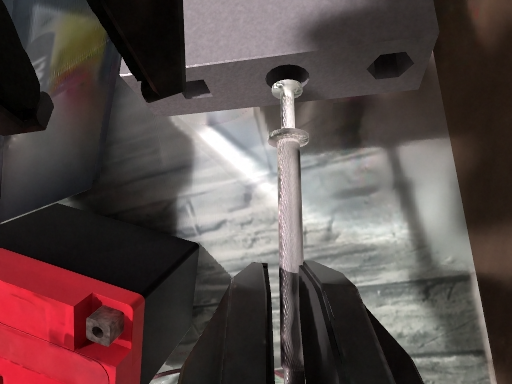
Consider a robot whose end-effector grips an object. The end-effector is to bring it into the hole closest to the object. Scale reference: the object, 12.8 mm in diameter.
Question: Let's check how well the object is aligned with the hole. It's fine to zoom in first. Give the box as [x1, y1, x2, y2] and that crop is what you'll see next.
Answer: [170, 10, 410, 250]
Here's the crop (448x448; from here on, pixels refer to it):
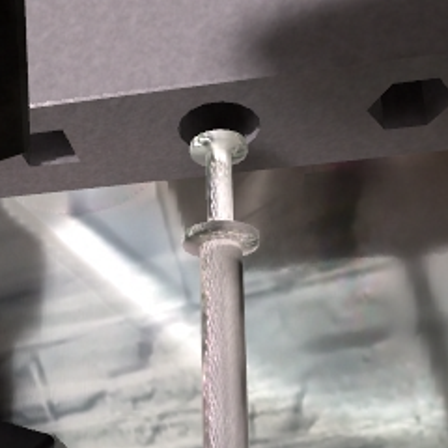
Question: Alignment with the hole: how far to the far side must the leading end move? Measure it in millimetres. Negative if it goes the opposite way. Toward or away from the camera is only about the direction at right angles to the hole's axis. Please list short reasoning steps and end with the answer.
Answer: Leading end at [218, 145], hole at [219, 128]
Gap along the axis ≈ 1.1 mm
Pushed straight in, it lands at [218, 139]
Its miss has a component of 11.5 px to the far side
Scale that way ≈ 3.49 px/mm
Offset = 11.5 / 3.49 = 3.3 mm
So: -3.3
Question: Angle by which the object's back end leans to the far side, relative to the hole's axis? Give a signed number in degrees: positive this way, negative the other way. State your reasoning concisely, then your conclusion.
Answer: If it were straight, the object would be seen about 56° from end-on
It's seen about 59° from end-on
Its back end leans 59 - 56 = 3° to the far side, so its leading end points to the near side
So: 3
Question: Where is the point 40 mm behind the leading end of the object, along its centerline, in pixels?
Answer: [223, 368]
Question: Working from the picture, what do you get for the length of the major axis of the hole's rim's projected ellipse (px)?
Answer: 82 px
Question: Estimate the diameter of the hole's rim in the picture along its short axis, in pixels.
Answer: 50 px
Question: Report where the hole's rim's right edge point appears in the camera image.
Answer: [260, 125]
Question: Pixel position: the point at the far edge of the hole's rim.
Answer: [219, 152]
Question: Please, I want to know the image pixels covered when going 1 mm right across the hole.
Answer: 5.9
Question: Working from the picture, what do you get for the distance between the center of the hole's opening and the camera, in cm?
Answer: 12.3 cm
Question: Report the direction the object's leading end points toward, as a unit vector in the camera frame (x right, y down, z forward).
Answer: [0.00, -0.96, 0.26]
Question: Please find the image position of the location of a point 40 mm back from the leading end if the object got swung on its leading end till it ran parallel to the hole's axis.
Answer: [225, 364]
